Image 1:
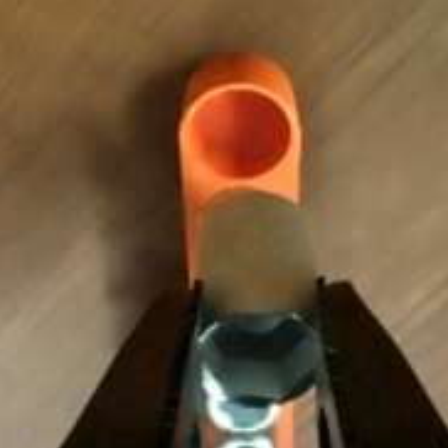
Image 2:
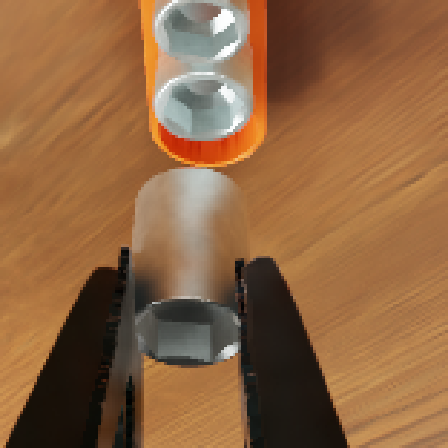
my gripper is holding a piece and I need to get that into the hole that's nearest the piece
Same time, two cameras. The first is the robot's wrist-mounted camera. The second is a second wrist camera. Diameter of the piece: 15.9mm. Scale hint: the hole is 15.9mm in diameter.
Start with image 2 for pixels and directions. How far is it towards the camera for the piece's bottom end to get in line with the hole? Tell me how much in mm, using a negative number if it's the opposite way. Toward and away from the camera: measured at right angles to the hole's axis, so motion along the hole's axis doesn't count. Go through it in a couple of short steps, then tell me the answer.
Image 2: leading end at (191, 203), hole at (208, 131)
Image 1: leading end at (255, 236), hole at (239, 134)
Let g be the gap along the axis, d the offset away from image 2's camera, and s the offset to the right in image 2
s ≈ -2.4 mm
In image 2 it looks 10.1 mm out along the axis: 0.74 g + 0.67 d + 0.01 s = 10.1
In image 1 it looks 13.5 mm out along the axis: 0.52 g - 0.85 d - 0.03 s = 13.5
Solving: g = 18.0 mm, d = -4.8 mm
=> -4.8
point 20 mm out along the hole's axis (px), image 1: (239, 216)
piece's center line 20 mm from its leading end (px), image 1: (260, 357)
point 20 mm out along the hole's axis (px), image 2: (208, 235)
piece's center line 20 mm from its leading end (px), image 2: (187, 331)
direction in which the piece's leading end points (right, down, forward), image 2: [0.01, -0.61, 0.79]
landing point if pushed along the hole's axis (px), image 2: (194, 110)
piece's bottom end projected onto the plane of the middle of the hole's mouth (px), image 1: (253, 161)
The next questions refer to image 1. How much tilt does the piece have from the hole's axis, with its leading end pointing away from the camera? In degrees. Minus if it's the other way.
-2
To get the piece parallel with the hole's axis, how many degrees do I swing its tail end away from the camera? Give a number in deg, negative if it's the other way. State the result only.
-2
